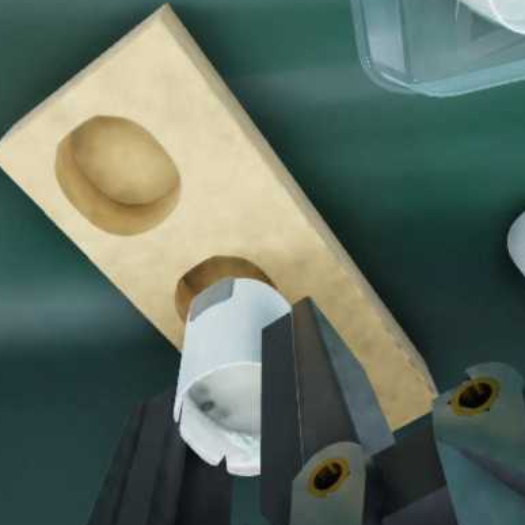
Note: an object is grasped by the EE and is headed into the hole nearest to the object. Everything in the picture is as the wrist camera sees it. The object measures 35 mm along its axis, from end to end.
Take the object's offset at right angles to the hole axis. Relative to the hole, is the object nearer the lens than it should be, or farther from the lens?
Nearer
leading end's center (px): [244, 327]
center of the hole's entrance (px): [229, 304]
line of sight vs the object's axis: 33°
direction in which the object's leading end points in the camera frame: [-0.05, -0.52, 0.86]
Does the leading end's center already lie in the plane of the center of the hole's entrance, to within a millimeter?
no
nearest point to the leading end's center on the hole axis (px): [229, 350]
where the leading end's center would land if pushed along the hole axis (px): [242, 283]
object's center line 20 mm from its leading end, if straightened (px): [247, 376]
